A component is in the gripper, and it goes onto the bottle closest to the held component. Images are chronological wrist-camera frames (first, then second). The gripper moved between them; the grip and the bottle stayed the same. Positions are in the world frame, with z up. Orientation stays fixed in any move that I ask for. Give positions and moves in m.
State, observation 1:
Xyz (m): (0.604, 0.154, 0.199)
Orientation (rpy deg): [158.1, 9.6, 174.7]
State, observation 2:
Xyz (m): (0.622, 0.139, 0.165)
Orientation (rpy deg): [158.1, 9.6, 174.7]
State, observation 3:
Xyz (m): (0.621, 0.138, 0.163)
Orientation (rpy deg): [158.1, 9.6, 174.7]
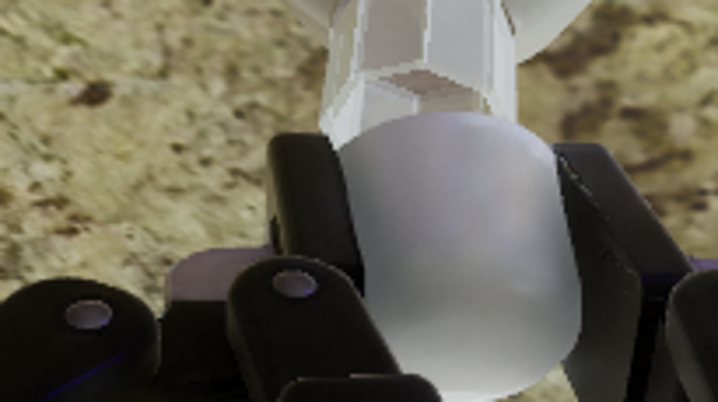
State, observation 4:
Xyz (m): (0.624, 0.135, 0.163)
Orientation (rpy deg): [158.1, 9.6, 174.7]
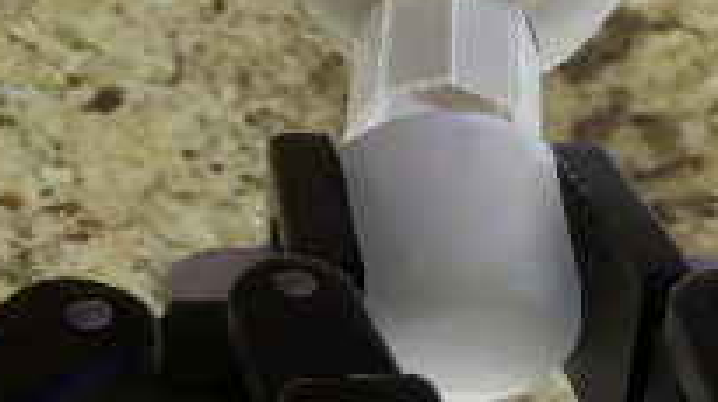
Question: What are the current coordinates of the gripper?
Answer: (0.624, 0.135, 0.163)
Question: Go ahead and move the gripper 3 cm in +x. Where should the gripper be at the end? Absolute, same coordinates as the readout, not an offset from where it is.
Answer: (0.654, 0.135, 0.163)
